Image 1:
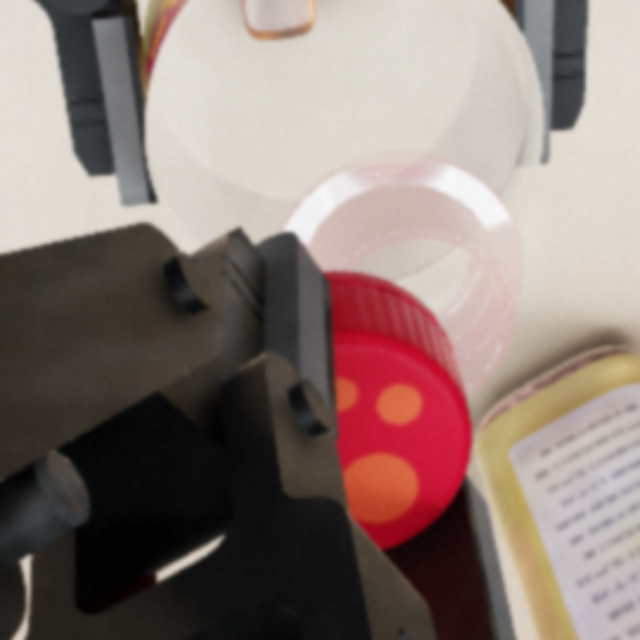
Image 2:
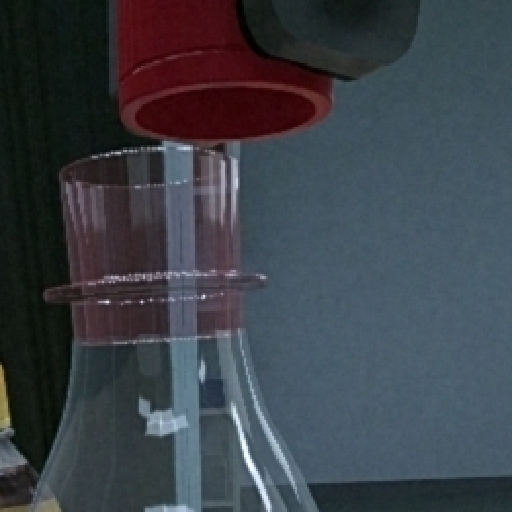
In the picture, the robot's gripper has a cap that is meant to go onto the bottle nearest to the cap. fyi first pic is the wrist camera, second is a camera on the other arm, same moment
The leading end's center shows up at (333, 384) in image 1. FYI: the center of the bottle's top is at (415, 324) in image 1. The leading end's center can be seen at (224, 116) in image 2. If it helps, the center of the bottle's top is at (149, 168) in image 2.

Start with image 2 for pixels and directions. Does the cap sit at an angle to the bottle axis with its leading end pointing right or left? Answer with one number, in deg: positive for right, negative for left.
-1.7
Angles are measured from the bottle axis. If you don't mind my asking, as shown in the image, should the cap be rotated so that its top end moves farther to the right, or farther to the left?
Its top end should move 1.7° farther to the left.
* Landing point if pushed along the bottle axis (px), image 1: (328, 360)
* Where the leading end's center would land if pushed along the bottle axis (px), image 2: (224, 169)
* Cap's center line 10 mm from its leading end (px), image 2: (225, 23)
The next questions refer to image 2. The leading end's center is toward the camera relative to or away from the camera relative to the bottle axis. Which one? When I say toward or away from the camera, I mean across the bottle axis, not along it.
Away
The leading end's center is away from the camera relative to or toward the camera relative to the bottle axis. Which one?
Away
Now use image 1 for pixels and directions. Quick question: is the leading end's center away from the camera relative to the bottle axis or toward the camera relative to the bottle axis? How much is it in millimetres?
1.7 mm away
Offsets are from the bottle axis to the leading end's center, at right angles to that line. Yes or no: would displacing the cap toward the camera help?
Yes
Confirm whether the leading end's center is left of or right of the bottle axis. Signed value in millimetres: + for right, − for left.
-11.3
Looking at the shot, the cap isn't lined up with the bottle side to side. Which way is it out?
Left
